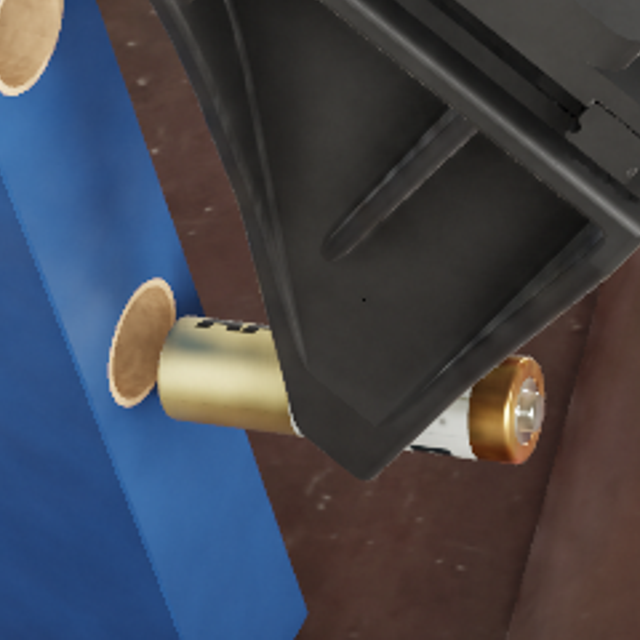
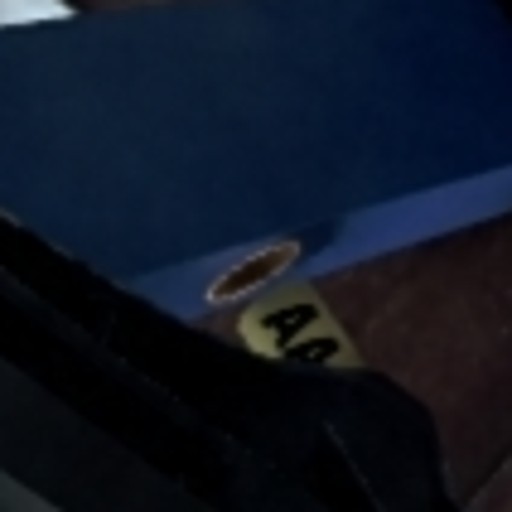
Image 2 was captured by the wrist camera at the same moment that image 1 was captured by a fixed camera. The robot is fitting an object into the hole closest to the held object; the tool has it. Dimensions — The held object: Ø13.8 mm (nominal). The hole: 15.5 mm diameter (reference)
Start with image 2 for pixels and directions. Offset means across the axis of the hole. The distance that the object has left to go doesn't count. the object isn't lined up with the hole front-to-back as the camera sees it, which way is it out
back, away from the camera
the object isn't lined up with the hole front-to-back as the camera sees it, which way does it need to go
forward, toward the camera
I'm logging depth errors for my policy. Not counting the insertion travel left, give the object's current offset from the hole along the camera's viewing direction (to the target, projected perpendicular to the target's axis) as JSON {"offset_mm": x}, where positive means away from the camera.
{"offset_mm": 2}
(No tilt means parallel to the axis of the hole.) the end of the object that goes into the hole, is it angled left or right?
left
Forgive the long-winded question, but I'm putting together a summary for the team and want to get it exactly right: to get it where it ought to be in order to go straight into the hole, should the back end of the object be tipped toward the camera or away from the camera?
Away
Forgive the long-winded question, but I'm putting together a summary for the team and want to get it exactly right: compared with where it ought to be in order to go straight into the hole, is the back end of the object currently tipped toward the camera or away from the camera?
Toward
